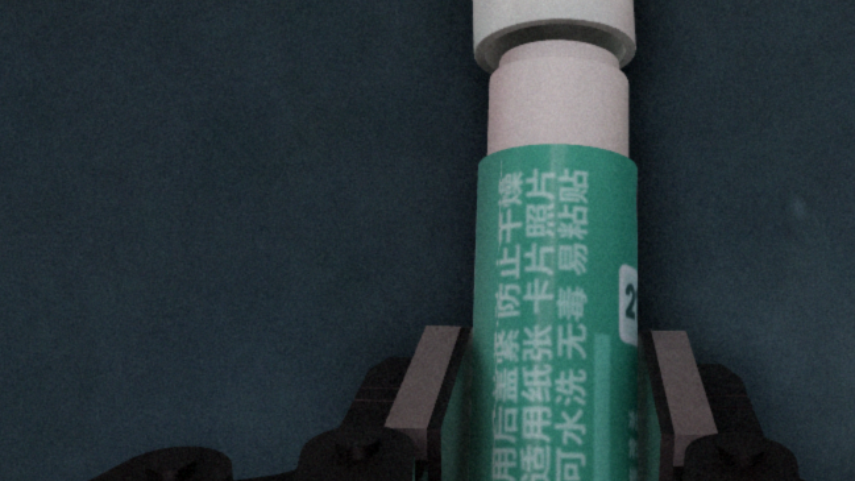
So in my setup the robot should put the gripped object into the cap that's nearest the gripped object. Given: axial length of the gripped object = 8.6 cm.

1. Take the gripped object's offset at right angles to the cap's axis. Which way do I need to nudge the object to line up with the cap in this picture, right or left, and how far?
Left, 0.6 mm

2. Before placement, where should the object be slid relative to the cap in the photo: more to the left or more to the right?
It should be slid more to the left.

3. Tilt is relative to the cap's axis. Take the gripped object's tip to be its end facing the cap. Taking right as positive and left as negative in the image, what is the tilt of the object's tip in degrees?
3.0°

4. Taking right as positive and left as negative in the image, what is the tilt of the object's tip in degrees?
3.0°

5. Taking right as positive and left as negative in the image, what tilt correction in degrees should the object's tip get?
-3.0°
